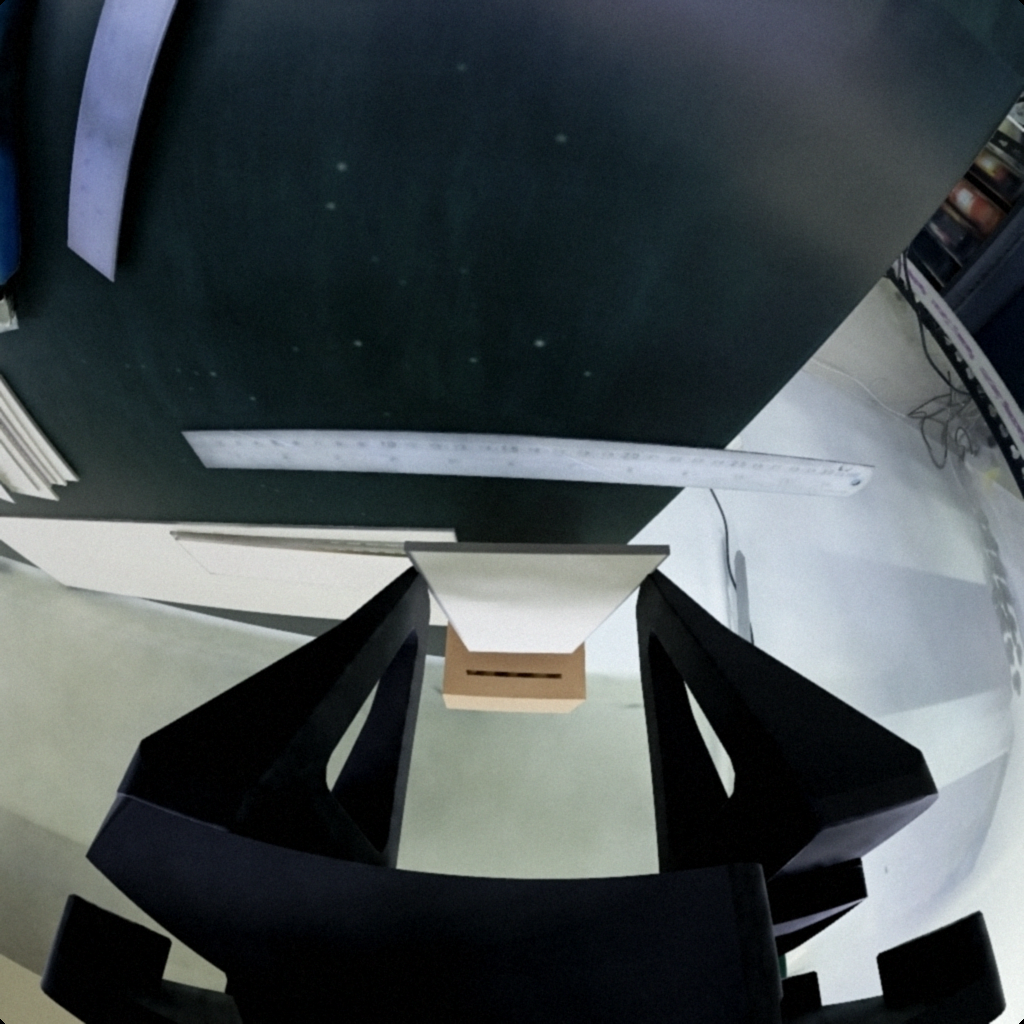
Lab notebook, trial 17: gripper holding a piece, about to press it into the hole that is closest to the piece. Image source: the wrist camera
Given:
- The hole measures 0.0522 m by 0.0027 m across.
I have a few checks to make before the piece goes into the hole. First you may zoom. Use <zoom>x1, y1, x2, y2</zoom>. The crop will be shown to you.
<zoom>250, 320, 670, 740</zoom>
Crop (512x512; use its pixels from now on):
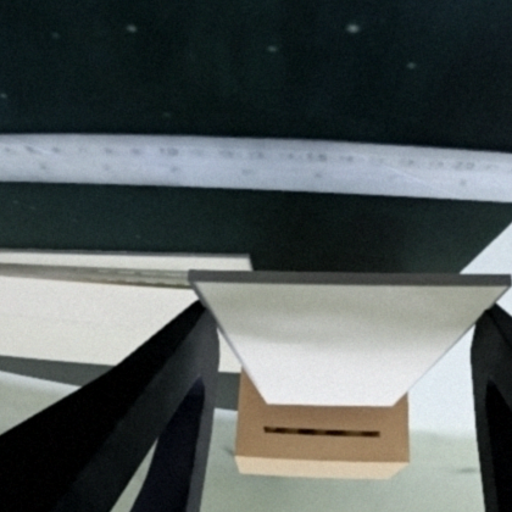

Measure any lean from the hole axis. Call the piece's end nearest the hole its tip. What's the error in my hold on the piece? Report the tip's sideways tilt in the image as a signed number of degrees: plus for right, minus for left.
4°

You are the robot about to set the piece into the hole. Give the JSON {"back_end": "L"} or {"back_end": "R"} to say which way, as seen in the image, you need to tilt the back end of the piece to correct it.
{"back_end": "R"}

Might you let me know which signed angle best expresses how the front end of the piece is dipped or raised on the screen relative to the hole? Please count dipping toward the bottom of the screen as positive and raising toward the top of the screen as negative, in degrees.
-8°

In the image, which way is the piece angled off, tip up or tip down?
Tip up

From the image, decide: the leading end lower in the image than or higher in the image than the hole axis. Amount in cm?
0.71 cm higher

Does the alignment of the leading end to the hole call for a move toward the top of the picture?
no
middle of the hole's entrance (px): [322, 432]
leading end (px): [329, 403]
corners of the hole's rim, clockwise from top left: [263, 426], [380, 431], [380, 437], [263, 432]
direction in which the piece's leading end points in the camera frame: [0.00, 0.39, 0.92]

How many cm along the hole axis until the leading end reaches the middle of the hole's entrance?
Can't tell exactly from nearly end-on: about 1.80 to 4.70 cm. A side view would settle it.
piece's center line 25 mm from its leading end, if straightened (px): [336, 386]
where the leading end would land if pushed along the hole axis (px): [324, 417]
